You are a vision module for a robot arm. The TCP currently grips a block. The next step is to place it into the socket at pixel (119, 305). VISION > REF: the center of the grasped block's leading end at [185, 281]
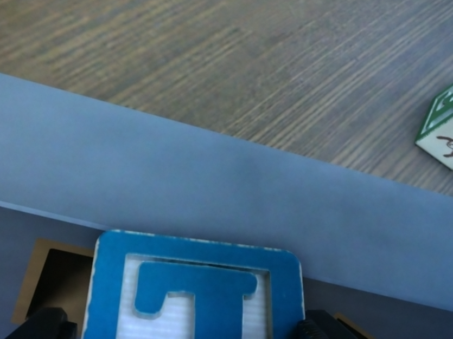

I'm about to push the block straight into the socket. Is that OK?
Not yet. Twist the block 10° clockwise, as seen from its rear end. Shift the block 11.2 mm left and 16.3 mm to the far side. Then guide it straight in.
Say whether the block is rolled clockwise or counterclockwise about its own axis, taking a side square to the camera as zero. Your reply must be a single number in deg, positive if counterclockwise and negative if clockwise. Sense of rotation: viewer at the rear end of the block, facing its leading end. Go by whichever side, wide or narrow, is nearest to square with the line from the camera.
-7
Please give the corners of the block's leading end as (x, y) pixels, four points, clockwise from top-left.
[100, 226], [299, 250], [252, 325], [93, 307]
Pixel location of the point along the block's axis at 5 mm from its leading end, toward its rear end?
[184, 310]
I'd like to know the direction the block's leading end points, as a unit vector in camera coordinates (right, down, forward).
[0.06, -0.77, 0.63]
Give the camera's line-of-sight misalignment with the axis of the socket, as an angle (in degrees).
65°
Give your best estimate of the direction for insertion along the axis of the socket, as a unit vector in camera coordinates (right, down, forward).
[0.07, -0.75, 0.66]
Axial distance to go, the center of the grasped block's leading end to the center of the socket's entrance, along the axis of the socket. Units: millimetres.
2.2 mm
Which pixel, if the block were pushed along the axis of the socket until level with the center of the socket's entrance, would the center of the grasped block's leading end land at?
[186, 269]
